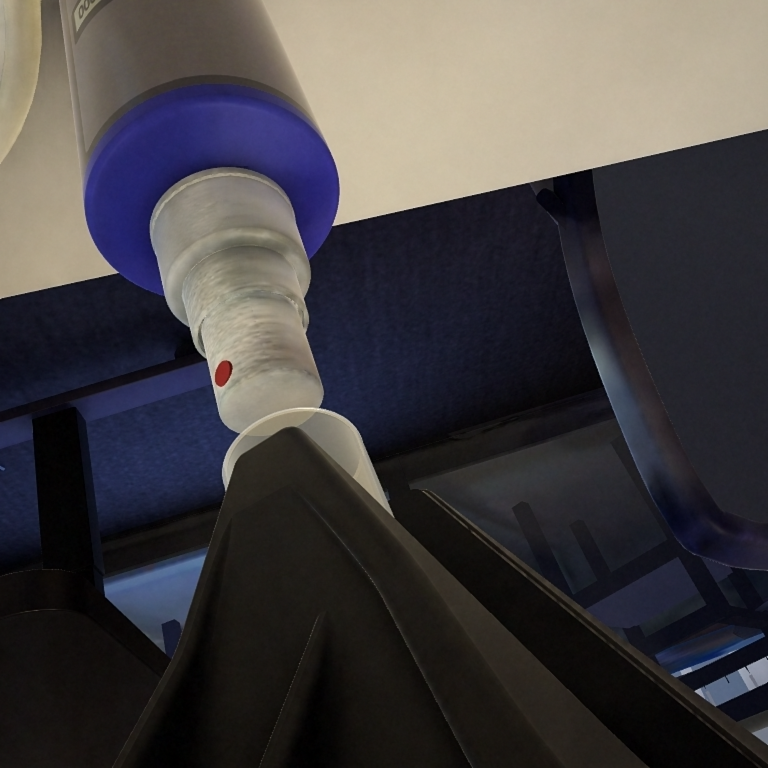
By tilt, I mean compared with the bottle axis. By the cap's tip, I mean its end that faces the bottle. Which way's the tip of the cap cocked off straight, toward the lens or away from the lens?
Away
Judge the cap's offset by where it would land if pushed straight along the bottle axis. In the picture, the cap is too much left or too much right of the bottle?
Too much right
